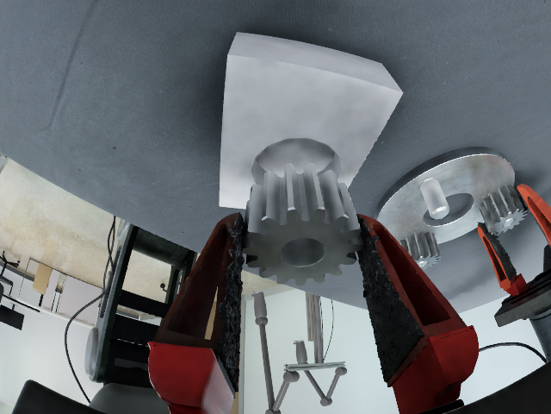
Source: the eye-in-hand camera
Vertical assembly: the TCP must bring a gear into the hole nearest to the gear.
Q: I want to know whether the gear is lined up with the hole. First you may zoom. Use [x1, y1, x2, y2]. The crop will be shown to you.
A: [170, 40, 420, 290]
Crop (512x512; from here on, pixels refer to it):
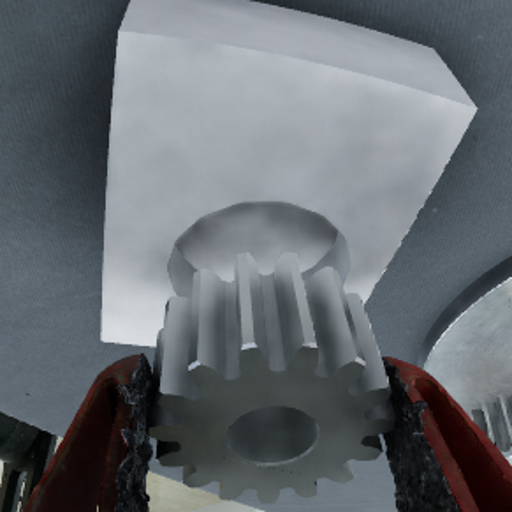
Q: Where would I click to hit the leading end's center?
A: [263, 339]
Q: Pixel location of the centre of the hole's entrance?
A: [259, 271]
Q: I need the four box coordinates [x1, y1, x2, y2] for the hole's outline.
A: [168, 201, 349, 327]
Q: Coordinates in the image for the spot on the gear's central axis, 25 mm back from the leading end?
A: [273, 437]
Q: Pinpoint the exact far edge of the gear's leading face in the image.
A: [268, 410]
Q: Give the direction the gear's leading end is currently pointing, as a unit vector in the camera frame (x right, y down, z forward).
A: [0.00, -0.66, 0.75]
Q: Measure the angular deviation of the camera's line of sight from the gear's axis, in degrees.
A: 41°
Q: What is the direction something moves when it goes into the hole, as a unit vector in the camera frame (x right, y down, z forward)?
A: [-0.01, -0.82, 0.57]
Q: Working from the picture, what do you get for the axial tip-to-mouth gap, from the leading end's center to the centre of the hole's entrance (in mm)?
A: 24 mm
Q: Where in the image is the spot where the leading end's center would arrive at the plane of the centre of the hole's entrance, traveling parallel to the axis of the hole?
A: [257, 254]
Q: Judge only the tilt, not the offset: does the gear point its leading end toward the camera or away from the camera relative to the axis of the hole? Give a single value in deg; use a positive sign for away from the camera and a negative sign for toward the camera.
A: +14
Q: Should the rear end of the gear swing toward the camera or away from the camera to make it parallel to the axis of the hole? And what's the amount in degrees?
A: away, 14°
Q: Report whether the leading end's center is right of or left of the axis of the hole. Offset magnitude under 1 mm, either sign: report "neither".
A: neither
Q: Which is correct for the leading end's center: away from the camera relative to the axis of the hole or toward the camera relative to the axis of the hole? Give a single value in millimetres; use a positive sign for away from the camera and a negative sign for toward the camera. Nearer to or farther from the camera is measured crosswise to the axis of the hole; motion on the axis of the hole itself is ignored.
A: -6
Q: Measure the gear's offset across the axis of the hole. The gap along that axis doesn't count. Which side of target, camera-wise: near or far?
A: Near.
